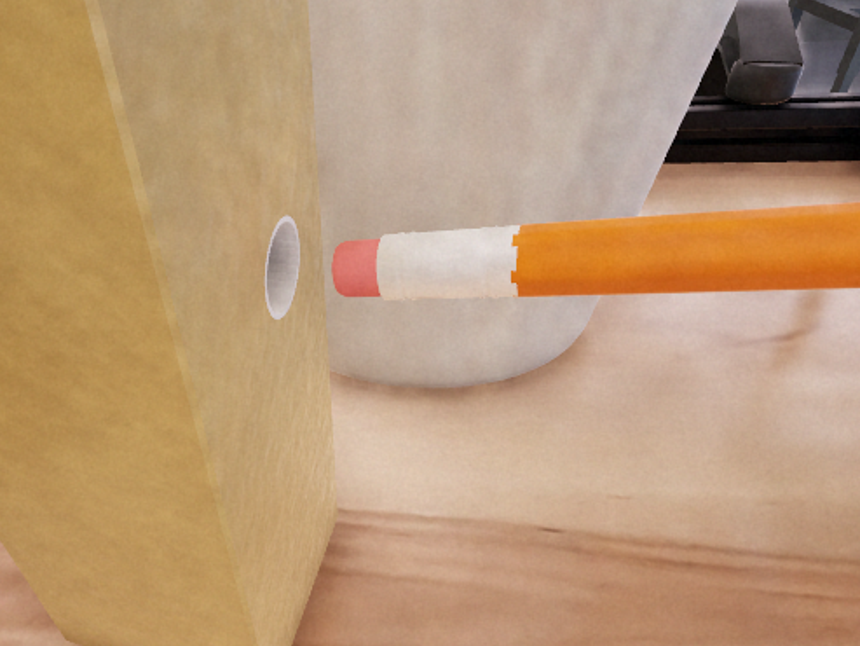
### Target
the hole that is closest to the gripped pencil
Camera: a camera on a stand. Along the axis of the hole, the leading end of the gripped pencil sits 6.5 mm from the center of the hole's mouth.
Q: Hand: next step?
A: Swing the gripped pencil's back end 8.2° toward the bottom of the picture and 5.6° away from the viewer, pivoting on its leading end. Then push it straight in.
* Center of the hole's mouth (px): (283, 268)
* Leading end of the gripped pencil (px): (338, 269)
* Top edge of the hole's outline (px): (288, 221)
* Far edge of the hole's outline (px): (297, 270)
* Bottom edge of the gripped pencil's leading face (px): (338, 297)
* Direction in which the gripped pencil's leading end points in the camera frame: [-0.91, -0.05, 0.41]
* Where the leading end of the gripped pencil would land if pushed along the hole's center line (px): (284, 263)
